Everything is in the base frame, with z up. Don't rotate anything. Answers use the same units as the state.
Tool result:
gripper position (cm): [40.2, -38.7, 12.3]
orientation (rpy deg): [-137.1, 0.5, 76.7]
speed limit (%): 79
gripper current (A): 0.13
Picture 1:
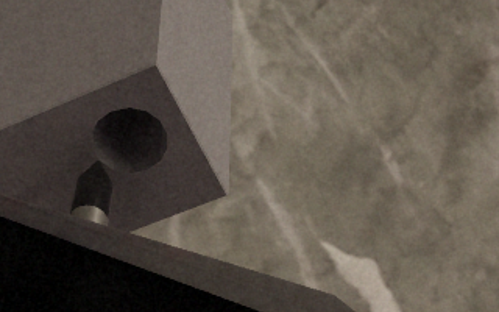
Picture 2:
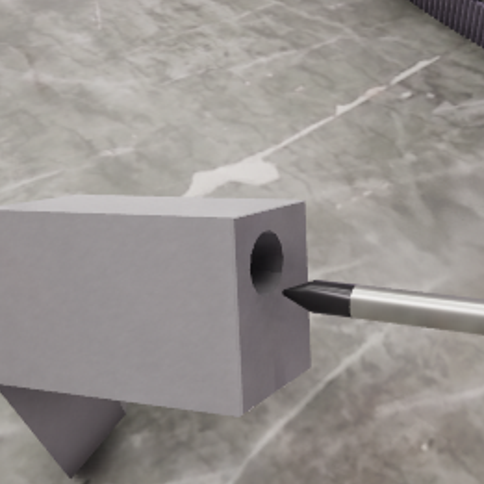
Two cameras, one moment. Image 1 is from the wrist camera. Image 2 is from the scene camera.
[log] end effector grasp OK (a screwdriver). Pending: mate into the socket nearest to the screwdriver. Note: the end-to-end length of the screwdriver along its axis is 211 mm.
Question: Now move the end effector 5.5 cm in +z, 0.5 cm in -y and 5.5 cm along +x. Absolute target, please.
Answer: [45.7, -39.2, 17.8]
